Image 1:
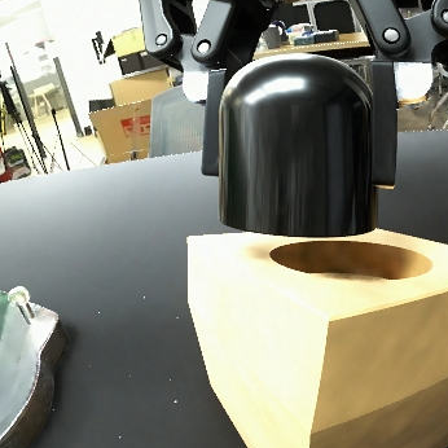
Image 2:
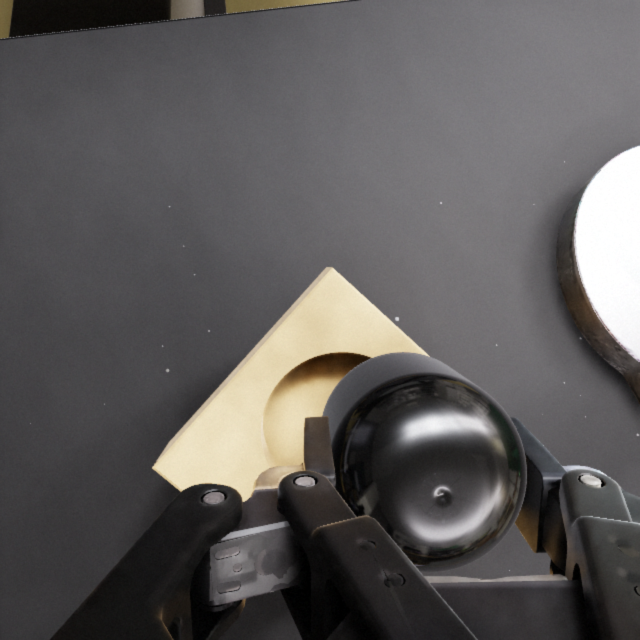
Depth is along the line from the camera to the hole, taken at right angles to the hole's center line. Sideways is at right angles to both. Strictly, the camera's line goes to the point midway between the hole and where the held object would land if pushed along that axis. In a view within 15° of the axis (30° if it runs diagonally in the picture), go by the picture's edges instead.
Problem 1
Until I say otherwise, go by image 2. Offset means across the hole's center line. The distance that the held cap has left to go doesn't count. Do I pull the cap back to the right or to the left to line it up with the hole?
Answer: left
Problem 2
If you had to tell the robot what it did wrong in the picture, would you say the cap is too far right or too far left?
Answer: I'd say it's too far right.
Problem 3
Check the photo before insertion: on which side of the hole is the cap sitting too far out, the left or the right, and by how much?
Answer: The right, 17.9 mm
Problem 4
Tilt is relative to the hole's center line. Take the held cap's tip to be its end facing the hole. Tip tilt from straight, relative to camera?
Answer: 2.2° away from the camera.
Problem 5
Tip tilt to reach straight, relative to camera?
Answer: 2.2° toward the camera.
